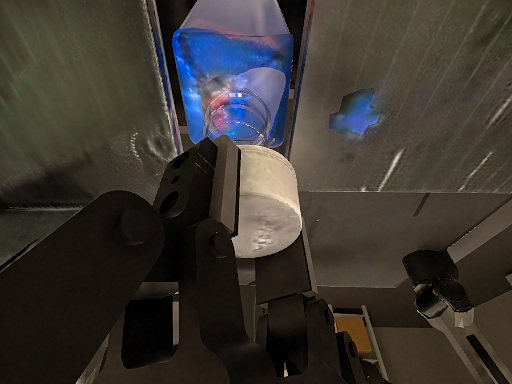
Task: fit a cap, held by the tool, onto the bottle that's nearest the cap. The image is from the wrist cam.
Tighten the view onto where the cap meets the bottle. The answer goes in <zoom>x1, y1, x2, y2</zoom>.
<zoom>110, 50, 340, 280</zoom>
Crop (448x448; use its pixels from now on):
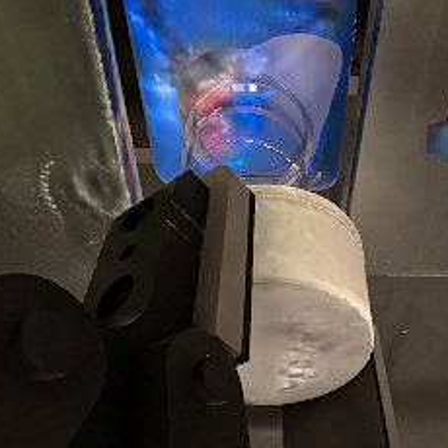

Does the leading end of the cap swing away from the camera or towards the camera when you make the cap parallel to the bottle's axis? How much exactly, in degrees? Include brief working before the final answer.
If it were straight, the cap would be seen about 45° from end-on
It's seen about 45° from end-on
Its back end leans 45 - 45 = 0°
Answer: 0°

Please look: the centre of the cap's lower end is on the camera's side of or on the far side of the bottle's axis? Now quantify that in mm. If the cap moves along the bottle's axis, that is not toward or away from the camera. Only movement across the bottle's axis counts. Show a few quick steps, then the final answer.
Leading end at (266, 261), bottle at (245, 195)
Gap along the axis ≈ 32.2 mm
Pushed straight on, it lands at (265, 173)
Its miss has a component of 21.8 px towards the camera
Scale that way ≈ 3.15 px/mm
Offset = 21.8 / 3.15 = 6.9 mm
Answer: camera's side, 6.9 mm
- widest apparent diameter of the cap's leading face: 193 px
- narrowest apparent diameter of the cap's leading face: 136 px
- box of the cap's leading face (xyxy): [168, 183, 362, 320]
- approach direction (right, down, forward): [-0.03, -0.72, 0.69]
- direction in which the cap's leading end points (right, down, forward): [-0.03, -0.73, 0.68]
